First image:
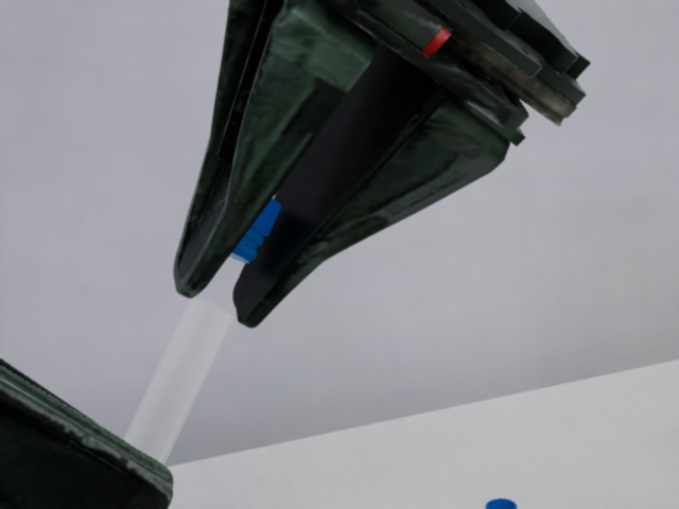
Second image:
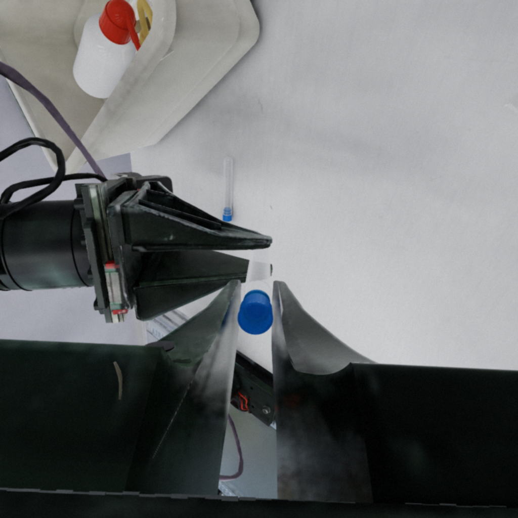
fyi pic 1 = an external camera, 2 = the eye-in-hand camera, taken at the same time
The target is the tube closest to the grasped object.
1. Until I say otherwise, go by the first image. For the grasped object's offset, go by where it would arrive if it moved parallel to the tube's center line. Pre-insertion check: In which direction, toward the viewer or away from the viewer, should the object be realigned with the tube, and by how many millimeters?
Toward the viewer, 2.5 mm

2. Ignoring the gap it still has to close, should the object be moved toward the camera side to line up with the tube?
Yes

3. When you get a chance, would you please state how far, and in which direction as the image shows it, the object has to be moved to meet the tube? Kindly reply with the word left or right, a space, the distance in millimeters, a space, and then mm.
right 0.8 mm

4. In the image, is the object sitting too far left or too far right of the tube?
Left

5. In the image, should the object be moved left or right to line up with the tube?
Right

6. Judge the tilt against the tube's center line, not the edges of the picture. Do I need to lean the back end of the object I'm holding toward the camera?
Yes.

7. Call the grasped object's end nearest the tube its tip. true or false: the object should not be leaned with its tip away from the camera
false

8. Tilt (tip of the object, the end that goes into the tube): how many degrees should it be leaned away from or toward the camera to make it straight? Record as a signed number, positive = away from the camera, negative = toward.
4°
